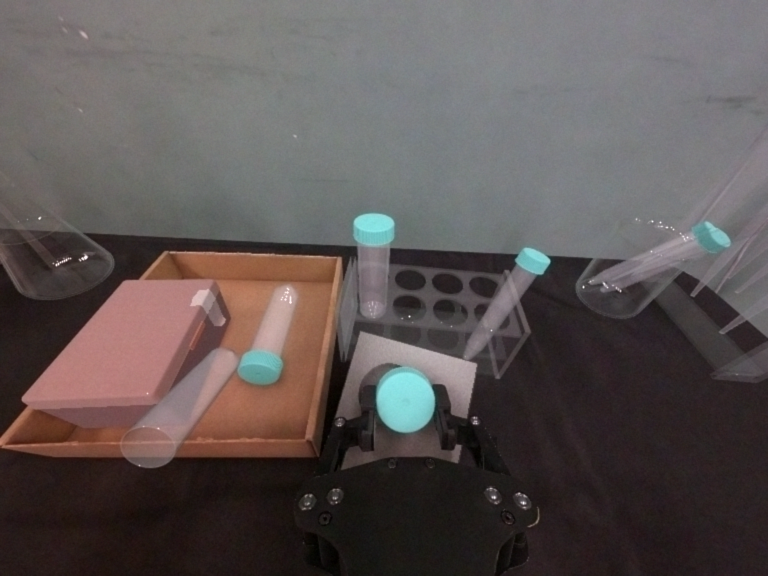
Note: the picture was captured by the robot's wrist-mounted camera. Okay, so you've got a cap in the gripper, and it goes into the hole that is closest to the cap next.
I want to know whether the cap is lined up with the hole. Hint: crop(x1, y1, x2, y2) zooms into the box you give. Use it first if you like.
crop(310, 310, 460, 460)
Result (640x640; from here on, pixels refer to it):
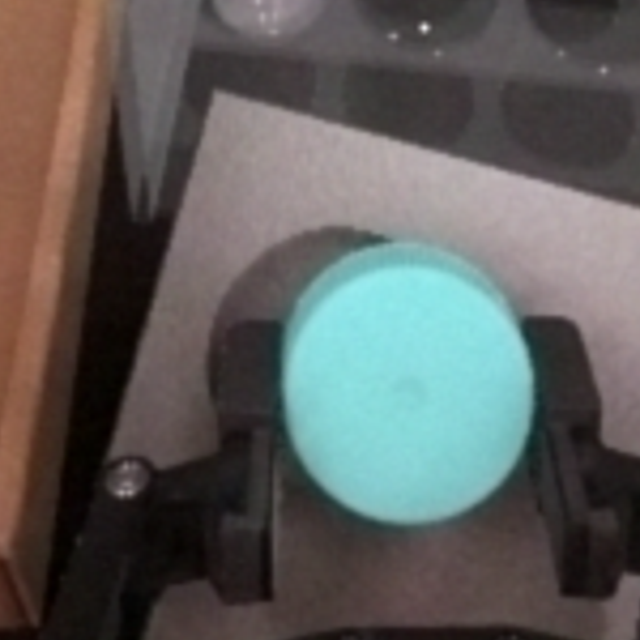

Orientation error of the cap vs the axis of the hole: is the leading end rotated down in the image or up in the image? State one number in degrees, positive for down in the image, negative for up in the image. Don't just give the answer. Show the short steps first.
Leading end at (402, 367)
10 mm back along its center line: (407, 388)
If it were straight, that would be at (408, 379)
The difference has a component of 9.9 px down in the image
At about 7.8 px/mm, that's 9.9 / 7.8 = 1.3 mm
Its tail end leans asin(1.3 / 10) = 7° that way, so its leading end points up in the image
So: -7

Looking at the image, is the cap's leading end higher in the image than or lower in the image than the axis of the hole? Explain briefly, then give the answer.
Leading end at (402, 367), hole at (337, 362)
Gap along the axis ≈ 12.2 mm
Pushed straight in, it lands at (395, 354)
Its miss has a component of 7.6 px up in the image
Scale that way ≈ 6.86 px/mm
Offset = 7.6 / 6.86 = 1.1 mm
So: higher

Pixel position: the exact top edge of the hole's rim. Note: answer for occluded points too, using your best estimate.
(336, 227)

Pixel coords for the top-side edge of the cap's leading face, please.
(401, 243)

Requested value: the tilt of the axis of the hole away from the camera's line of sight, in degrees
9

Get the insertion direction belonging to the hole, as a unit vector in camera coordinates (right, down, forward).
[-0.02, 0.21, 0.98]
